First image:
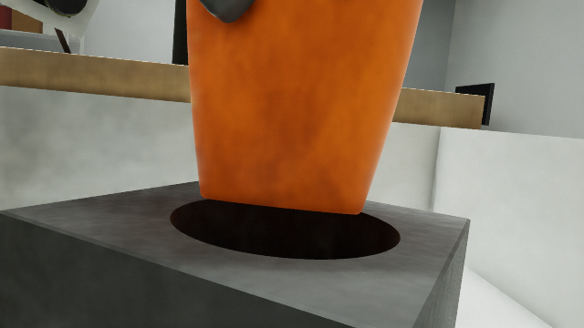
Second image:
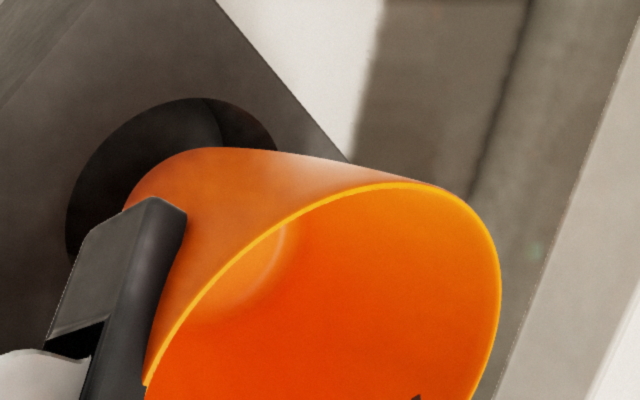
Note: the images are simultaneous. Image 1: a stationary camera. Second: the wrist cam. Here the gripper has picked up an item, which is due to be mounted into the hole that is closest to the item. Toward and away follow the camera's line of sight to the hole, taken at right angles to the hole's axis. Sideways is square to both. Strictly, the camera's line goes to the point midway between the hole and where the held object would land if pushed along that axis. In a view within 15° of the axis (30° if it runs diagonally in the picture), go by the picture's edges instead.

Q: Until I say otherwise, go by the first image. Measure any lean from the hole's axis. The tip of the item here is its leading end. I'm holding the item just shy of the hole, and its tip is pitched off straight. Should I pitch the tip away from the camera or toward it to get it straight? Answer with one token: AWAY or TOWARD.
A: AWAY

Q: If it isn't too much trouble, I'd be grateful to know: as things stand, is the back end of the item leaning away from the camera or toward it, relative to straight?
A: Away

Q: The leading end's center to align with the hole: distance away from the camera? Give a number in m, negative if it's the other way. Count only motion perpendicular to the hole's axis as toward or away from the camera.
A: 0.0024

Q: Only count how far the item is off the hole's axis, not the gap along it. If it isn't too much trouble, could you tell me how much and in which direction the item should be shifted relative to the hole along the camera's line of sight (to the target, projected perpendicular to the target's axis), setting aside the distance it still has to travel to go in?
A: 2.4 mm away from the camera
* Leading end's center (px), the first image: x=281, y=205
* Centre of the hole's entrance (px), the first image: x=285, y=220
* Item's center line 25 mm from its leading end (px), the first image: x=289, y=128
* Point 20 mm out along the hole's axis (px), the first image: x=291, y=159
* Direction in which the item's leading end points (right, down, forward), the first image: [-0.10, 0.99, -0.08]
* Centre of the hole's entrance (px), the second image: x=191, y=214
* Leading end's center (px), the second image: x=204, y=226
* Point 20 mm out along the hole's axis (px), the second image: x=226, y=240
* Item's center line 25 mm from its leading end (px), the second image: x=236, y=261
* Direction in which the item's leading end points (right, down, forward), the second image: [-0.52, -0.33, 0.79]
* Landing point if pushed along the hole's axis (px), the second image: x=196, y=220
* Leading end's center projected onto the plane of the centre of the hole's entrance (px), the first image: x=279, y=221

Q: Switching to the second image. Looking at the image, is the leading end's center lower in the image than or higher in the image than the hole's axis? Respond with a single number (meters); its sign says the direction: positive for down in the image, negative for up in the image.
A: 0.0005

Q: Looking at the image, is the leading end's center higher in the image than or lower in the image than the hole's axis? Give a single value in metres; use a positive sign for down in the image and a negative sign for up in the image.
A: 0.0005
